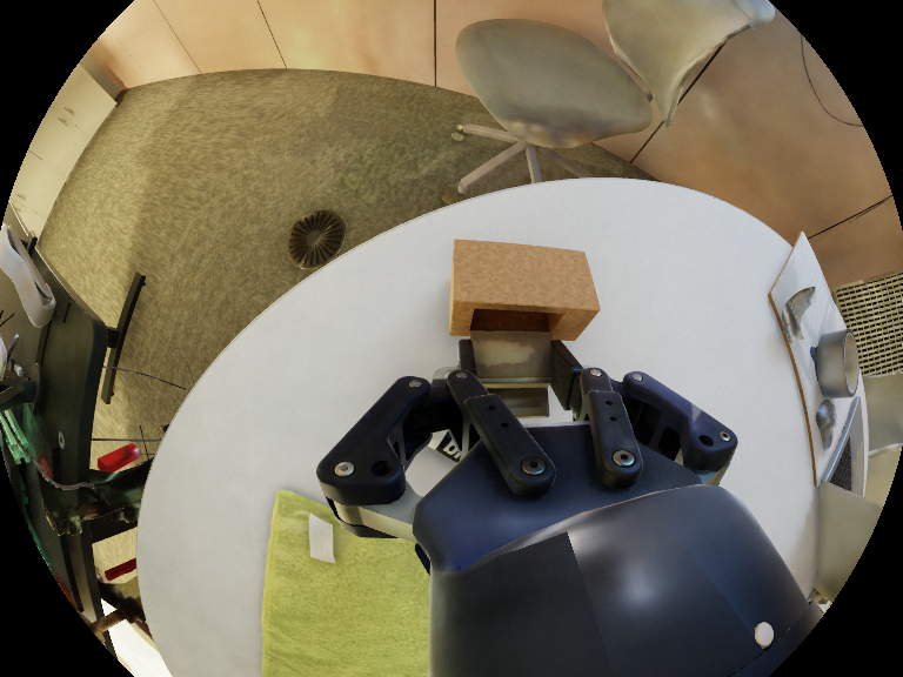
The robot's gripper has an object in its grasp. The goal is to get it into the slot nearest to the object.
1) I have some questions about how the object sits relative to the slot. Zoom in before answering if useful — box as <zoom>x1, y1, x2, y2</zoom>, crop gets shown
<zoom>420, 300, 620, 500</zoom>
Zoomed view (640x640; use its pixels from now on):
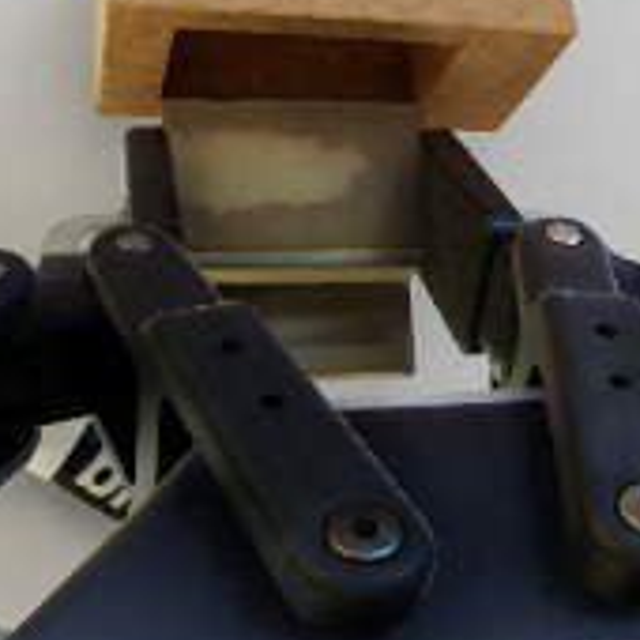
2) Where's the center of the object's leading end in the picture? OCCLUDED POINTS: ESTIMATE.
[285, 121]
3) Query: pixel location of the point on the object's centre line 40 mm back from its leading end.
[299, 358]
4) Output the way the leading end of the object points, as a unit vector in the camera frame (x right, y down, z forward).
[0.00, -0.92, 0.38]
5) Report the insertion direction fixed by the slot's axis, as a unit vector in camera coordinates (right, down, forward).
[0.02, -0.89, 0.46]
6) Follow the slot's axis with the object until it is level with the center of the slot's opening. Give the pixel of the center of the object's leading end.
[283, 102]
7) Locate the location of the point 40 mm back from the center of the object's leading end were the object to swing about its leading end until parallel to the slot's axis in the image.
[299, 354]
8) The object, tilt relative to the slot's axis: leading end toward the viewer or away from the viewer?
toward
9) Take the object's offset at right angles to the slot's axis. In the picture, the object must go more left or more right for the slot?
More right
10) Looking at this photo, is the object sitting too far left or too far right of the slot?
It's sitting too far left.
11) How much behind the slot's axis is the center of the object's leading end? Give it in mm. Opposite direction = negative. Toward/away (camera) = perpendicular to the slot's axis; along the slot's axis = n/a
9
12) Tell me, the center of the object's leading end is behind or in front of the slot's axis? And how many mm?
behind, 9 mm
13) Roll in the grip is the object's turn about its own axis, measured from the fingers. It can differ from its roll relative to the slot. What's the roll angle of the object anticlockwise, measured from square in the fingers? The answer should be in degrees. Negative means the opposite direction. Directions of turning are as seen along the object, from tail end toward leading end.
-1
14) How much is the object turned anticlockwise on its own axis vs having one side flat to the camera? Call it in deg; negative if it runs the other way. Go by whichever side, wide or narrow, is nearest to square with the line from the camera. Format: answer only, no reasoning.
-13
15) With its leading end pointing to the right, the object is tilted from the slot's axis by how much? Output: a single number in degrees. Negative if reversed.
0
